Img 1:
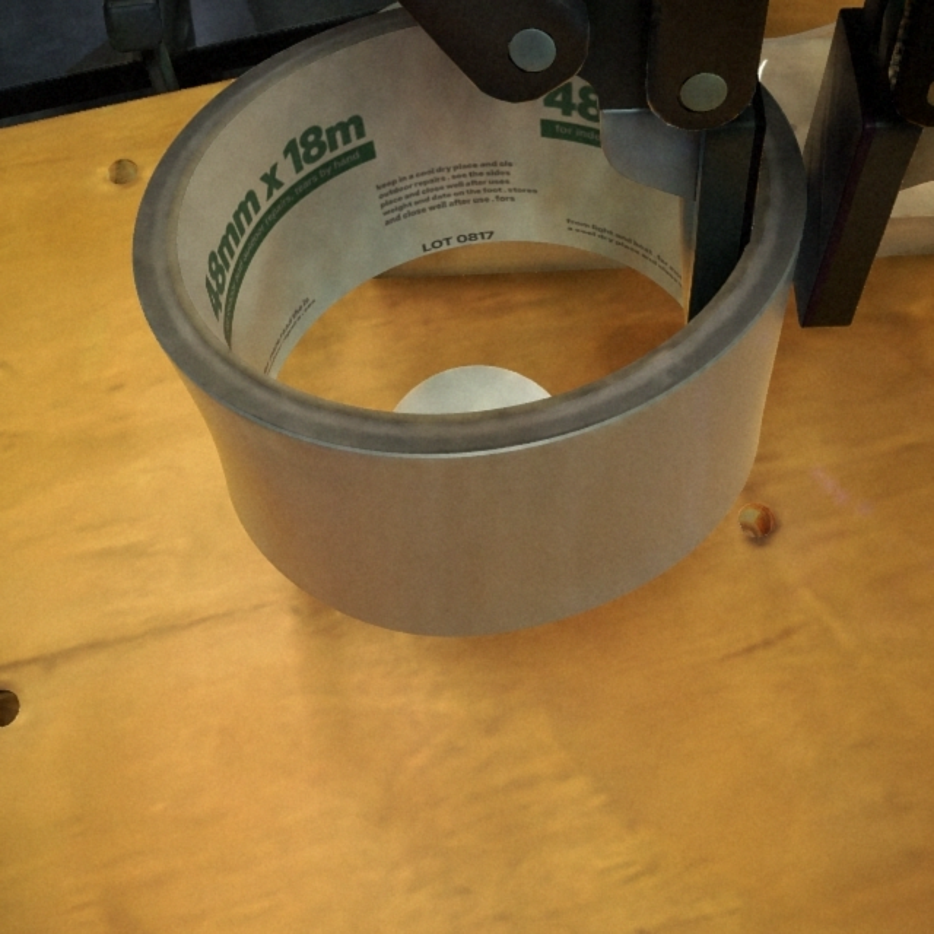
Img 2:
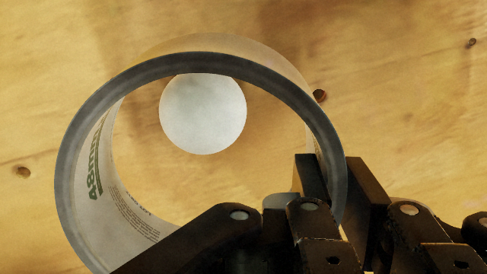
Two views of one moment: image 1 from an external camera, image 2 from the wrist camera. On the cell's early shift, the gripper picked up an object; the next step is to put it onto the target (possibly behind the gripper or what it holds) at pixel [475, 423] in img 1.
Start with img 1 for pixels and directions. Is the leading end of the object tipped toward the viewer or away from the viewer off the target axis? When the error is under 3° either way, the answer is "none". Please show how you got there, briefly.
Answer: If it were straight, the object would be seen about 28° from end-on
It's seen about 39° from end-on
Its back end leans 39 - 28 = 11° away from the viewer, so its leading end points toward the viewer
=> toward

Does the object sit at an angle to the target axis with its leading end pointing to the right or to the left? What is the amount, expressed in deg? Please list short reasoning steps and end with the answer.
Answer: Leading end at (485, 399)
30 mm back along its center line: (468, 275)
If it were straight, that would be at (481, 303)
The difference has a component of 11.9 px to the left
At about 6.72 px/mm, that's 11.9 / 6.72 = 1.8 mm
Its back end leans asin(1.8 / 30) = 3° that way, so its leading end points to the right
=> right, 3°

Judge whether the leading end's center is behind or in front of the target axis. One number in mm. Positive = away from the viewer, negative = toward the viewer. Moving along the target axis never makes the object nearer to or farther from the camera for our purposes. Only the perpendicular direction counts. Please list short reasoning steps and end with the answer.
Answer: Img 1: leading end at (485, 399), target at (475, 423)
Img 2: leading end at (207, 143), target at (203, 130)
Let g be the gap along the axis, d the offset away from img 1's camera, and s the offset to the right in img 1
s ≈ 2.0 mm
In img 1 it looks 4.0 mm out along the axis: 0.45 g + 0.89 d - 0.01 s = 4.0
In img 2 it looks 5.0 mm out along the axis: 0.47 g - 0.88 d - 0.08 s = 5.0
Solving: g = 10.0 mm, d = -0.5 mm
=> -0.5

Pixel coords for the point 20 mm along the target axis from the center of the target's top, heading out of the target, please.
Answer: (472, 368)

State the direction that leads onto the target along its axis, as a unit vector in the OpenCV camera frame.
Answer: [0.03, 0.42, 0.91]

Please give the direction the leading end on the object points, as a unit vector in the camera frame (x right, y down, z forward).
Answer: [0.10, 0.57, 0.81]

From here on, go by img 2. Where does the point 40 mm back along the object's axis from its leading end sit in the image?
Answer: (199, 183)

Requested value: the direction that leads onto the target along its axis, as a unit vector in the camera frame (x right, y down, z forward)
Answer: [-0.07, -0.48, 0.87]

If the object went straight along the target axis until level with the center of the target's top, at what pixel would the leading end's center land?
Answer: (207, 131)

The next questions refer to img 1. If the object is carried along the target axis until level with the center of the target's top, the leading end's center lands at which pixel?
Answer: (486, 425)
